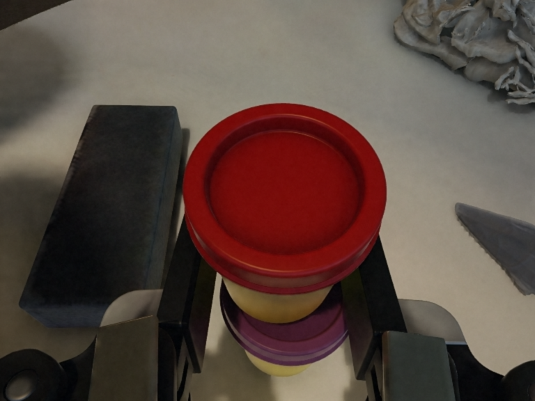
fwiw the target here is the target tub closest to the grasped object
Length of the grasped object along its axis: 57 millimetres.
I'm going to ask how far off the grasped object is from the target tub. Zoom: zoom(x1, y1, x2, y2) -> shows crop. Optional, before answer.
zoom(100, 60, 430, 390)
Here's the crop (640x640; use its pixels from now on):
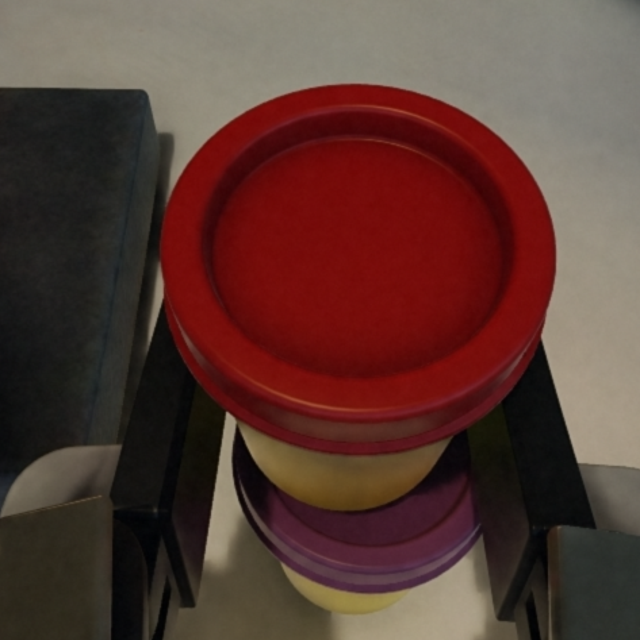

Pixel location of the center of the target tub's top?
(368, 432)

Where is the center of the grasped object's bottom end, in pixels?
(344, 405)

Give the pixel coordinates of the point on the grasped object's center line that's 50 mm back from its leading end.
(355, 260)

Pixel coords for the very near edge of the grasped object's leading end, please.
(330, 511)

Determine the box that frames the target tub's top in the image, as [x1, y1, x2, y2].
[233, 319, 504, 572]

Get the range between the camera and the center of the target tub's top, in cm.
13.2 cm

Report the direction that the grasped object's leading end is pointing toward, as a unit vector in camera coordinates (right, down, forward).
[0.00, 0.49, 0.87]

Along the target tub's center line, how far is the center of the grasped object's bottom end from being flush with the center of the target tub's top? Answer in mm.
4.0 mm

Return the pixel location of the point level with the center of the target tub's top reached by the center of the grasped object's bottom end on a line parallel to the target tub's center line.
(343, 415)

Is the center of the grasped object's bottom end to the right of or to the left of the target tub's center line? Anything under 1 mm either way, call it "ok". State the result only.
Left

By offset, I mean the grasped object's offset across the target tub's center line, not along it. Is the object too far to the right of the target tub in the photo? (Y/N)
N

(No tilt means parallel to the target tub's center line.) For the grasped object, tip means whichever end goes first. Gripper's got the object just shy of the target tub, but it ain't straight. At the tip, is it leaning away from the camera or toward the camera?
Away

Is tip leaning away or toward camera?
away

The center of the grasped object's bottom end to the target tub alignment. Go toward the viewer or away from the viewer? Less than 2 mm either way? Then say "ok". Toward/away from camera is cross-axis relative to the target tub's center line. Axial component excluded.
Toward

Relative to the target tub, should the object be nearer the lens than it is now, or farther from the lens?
Nearer

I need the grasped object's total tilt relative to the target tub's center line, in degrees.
7.4°
